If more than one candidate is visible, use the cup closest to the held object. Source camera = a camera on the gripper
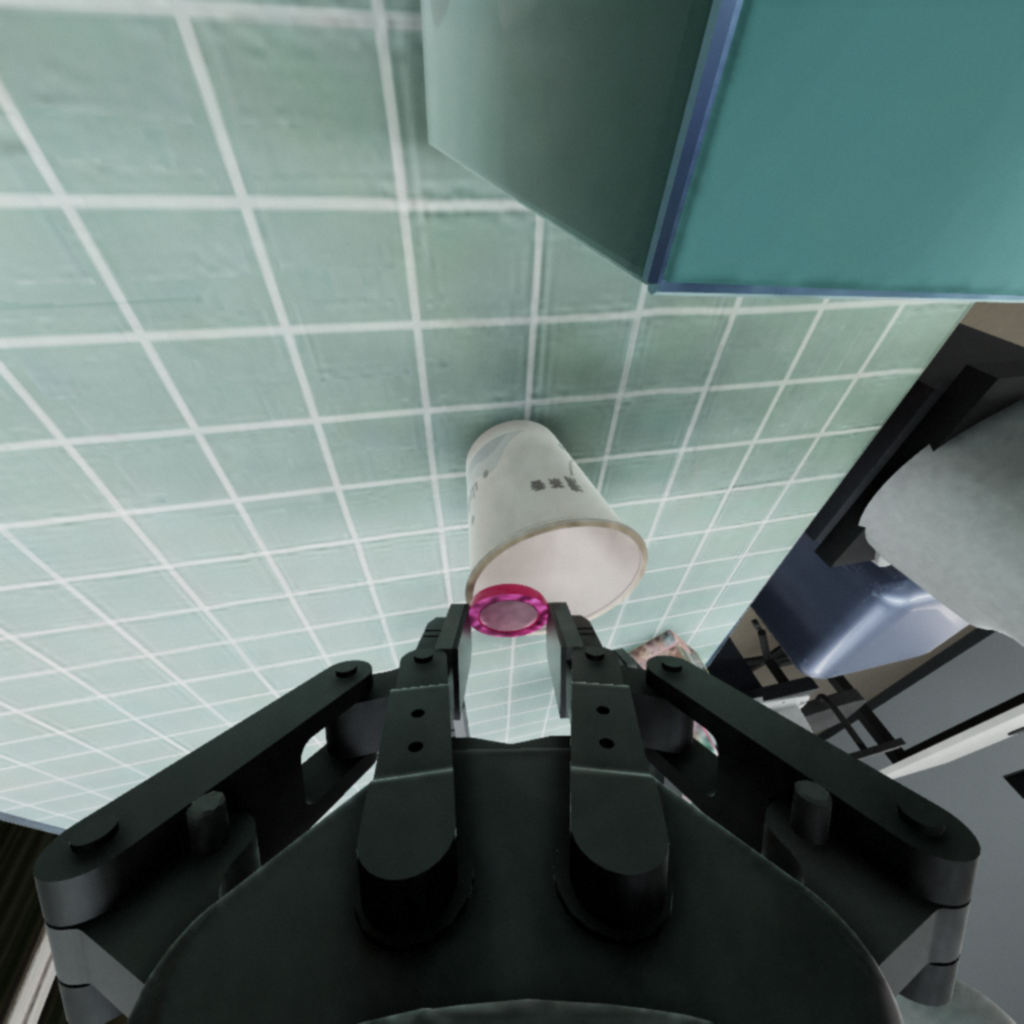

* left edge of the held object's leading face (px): [472, 608]
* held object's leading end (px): [508, 603]
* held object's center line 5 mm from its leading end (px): [508, 614]
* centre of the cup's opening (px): [559, 585]
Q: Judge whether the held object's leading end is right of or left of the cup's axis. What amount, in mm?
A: left, 20.7 mm
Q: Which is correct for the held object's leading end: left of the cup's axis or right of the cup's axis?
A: left
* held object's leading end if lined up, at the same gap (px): [564, 596]
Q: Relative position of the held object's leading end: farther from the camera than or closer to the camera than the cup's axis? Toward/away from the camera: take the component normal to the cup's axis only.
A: closer
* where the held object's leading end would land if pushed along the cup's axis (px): [505, 591]
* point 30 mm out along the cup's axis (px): [586, 655]
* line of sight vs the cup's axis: 57°
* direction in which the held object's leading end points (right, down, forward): [-0.02, -0.70, 0.71]
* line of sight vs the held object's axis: 57°
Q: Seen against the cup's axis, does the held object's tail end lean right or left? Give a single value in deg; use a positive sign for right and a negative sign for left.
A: -11
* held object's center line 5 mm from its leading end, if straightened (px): [511, 614]
